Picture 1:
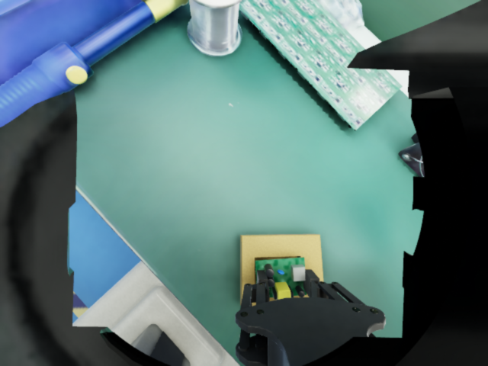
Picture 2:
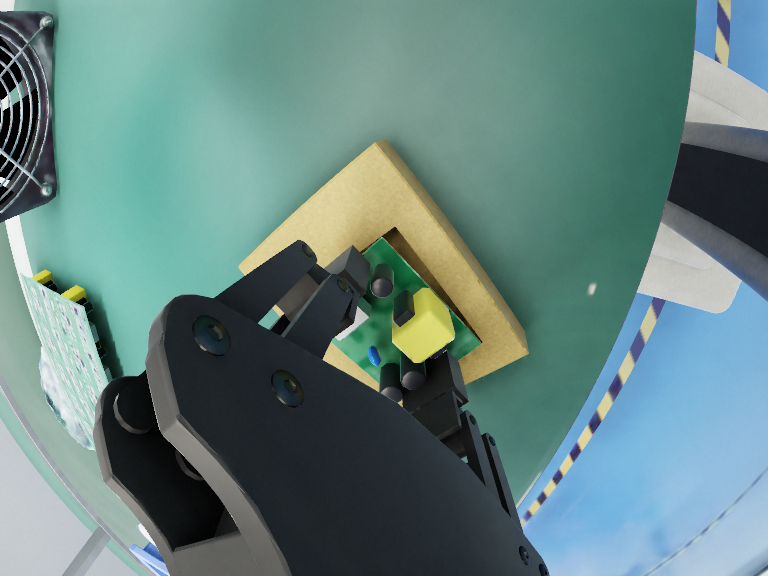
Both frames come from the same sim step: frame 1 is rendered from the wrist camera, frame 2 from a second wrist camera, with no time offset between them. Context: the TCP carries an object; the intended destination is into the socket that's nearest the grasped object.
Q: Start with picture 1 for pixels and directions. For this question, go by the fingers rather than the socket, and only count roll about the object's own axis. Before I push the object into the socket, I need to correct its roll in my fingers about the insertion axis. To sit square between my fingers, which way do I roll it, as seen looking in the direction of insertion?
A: Clockwise

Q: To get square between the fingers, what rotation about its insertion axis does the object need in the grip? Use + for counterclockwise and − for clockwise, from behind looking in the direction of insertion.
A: -3°

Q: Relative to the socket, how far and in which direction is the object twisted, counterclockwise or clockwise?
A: It's twisted 4° counterclockwise.

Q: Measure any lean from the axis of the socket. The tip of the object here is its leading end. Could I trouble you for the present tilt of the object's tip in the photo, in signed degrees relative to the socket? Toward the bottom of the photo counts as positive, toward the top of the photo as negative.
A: -10°

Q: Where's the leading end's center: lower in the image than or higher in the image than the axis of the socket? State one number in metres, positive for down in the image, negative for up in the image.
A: -0.0005

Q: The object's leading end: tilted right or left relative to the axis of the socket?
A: right

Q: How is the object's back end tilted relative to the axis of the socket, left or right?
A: left

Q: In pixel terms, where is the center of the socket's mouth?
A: [278, 275]

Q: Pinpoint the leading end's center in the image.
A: [280, 277]

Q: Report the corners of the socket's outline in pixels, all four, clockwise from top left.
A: [254, 257], [300, 256], [302, 294], [255, 297]

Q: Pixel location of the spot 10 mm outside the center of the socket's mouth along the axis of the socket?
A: [281, 278]

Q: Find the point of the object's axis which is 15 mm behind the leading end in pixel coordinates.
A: [284, 284]

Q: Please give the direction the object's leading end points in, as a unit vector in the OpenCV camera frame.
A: [-0.02, 0.02, 1.00]

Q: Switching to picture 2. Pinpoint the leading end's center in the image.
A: [391, 327]

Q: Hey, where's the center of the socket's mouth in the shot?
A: [397, 314]

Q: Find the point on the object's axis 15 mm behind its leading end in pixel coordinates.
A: [391, 354]

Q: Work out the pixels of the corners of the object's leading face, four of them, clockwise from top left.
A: [299, 310], [382, 236], [481, 341], [399, 398]

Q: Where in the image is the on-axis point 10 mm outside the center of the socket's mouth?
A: [391, 330]

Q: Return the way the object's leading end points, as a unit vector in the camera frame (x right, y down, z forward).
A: [0.03, -0.41, 0.91]

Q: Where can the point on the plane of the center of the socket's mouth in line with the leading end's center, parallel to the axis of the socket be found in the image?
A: [396, 315]

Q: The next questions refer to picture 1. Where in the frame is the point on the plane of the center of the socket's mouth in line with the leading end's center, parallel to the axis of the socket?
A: [278, 275]
